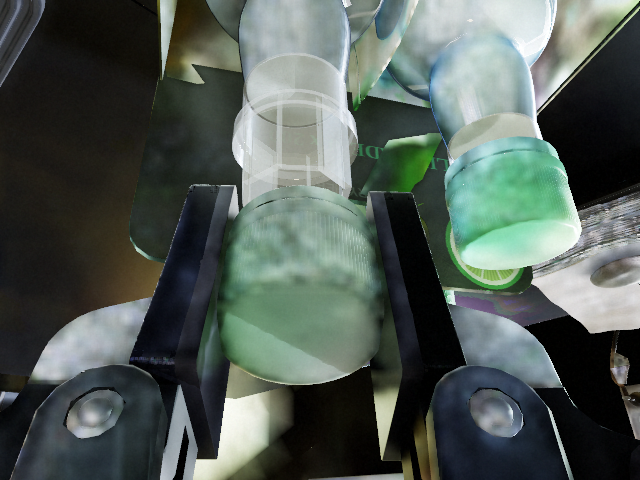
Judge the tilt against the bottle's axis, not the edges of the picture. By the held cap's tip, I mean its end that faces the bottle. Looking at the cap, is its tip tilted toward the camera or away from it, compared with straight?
away
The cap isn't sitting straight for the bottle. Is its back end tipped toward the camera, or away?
Toward
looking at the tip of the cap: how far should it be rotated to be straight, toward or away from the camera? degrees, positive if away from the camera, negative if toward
-24°
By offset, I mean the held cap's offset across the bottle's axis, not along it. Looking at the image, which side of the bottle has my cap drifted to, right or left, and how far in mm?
Right, 0.9 mm
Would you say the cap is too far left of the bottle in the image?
No
